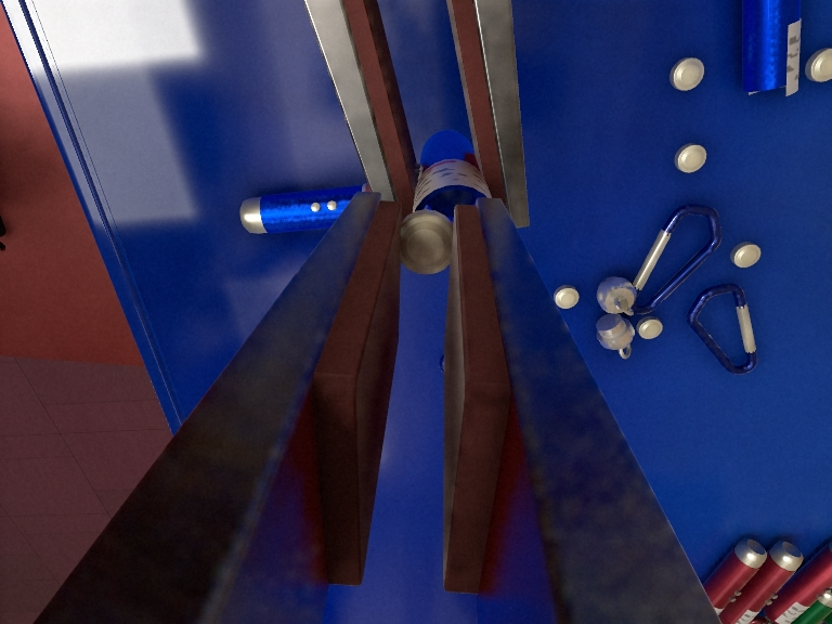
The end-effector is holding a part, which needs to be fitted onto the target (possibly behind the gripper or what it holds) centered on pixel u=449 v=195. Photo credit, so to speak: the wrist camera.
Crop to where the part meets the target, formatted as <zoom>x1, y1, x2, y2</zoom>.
<zoom>350, 120, 500, 270</zoom>
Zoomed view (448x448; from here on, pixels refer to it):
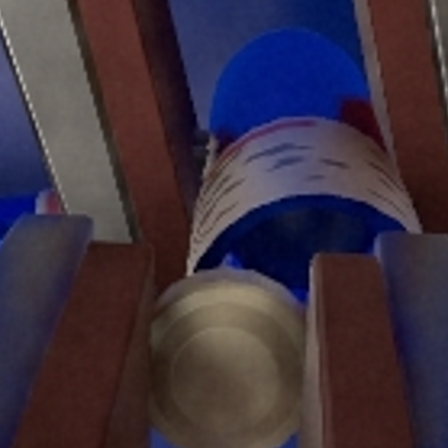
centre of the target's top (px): x=297, y=226
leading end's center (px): x=227, y=356
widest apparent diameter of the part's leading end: 183 px
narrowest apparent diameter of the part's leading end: 175 px
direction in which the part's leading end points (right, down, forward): [0.05, -0.44, 0.90]
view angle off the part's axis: 18 deg
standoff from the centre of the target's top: 23 mm
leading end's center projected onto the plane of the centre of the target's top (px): x=236, y=220
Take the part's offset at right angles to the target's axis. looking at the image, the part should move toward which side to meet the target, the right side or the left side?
the right side
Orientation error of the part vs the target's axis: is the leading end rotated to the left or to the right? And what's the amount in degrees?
0 deg
